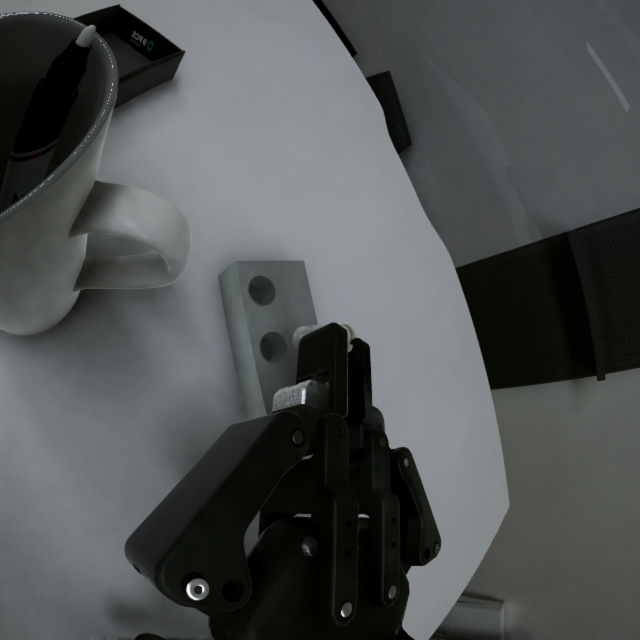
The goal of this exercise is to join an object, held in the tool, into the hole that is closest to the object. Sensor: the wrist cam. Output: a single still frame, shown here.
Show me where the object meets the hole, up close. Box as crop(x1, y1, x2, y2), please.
crop(210, 300, 320, 410)
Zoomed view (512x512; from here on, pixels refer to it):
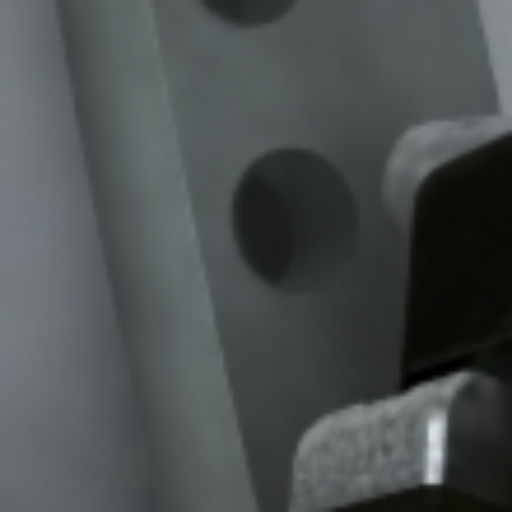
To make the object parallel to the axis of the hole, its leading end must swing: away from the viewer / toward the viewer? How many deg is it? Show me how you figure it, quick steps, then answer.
Leading end at (435, 191)
10 mm back along its center line: (500, 185)
If it were straight, that would be at (495, 176)
The difference has a component of 3.5 px away from the viewer
At about 7.85 px/mm, that's 3.5 / 7.85 = 0.4 mm
Its tail end leans asin(0.4 / 10) = 2° that way, so its leading end points toward the viewer
=> Away, 2°
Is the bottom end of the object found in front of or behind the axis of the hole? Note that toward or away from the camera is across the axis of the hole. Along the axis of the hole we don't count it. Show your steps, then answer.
Leading end at (435, 191), hole at (296, 220)
Gap along the axis ≈ 35.8 mm
Pushed straight in, it lands at (267, 233)
Its miss has a component of 31.7 px toward the viewer
Scale that way ≈ 6.89 px/mm
Offset = 31.7 / 6.89 = 4.6 mm
=> In front
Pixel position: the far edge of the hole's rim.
(356, 205)
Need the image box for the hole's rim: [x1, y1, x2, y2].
[231, 147, 358, 293]
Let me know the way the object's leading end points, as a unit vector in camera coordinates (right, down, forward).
[-0.68, 0.11, 0.73]
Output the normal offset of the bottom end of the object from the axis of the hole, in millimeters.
4.7 mm
